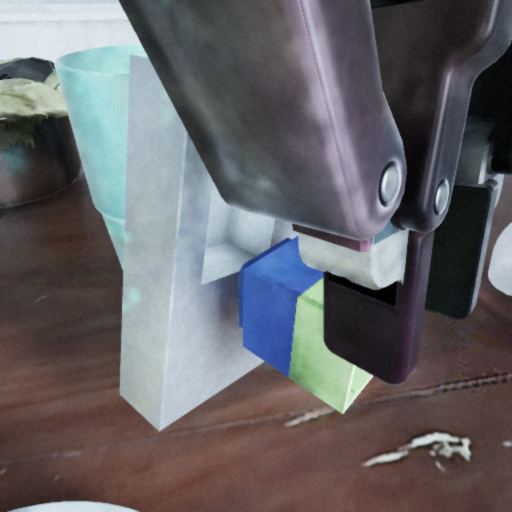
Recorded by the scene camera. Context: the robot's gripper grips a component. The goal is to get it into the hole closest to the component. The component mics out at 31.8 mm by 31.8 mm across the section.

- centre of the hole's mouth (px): [244, 225]
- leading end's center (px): [264, 282]
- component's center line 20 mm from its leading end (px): [312, 308]
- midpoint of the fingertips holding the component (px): [404, 332]
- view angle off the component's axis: 60°
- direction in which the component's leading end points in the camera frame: [-0.75, -0.38, 0.54]
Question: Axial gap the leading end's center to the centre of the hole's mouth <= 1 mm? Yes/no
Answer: no
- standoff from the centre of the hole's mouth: 9 mm
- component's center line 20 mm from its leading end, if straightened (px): [313, 307]
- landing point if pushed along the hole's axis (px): [245, 272]
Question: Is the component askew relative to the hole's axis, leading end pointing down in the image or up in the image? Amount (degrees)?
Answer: up, 1°
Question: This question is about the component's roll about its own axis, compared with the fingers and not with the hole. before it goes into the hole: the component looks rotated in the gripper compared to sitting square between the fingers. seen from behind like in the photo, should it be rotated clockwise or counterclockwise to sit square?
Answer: clockwise
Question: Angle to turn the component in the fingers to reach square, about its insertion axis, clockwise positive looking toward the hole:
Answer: +2°
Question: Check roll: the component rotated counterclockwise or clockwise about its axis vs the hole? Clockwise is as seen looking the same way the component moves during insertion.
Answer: counterclockwise
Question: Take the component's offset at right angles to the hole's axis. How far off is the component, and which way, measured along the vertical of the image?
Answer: 14 mm toward the bottom
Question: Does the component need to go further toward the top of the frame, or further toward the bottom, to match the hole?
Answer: Further toward the top
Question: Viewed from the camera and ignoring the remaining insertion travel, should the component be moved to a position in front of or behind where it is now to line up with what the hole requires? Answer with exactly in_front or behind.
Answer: in_front
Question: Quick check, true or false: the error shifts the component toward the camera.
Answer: False
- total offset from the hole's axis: 19 mm
